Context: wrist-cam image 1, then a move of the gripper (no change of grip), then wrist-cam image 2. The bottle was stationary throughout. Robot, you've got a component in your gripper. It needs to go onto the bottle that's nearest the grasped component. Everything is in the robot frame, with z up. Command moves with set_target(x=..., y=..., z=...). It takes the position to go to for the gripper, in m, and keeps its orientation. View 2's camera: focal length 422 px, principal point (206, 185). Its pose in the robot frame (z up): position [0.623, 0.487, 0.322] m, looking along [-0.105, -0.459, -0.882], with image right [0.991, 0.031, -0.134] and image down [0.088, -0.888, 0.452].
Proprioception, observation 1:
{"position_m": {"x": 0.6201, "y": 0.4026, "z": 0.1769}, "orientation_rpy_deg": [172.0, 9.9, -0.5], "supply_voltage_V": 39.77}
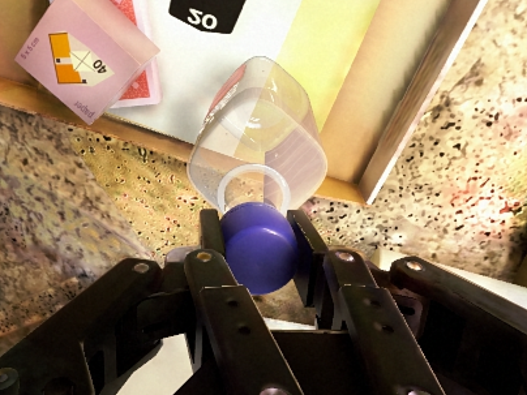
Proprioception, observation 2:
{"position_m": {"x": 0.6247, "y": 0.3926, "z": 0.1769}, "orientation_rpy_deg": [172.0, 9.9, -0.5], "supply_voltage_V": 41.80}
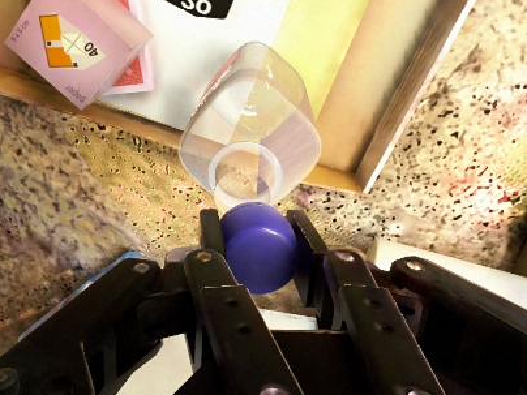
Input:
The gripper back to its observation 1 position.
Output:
set_target(x=0.6201, y=0.4026, z=0.1769)
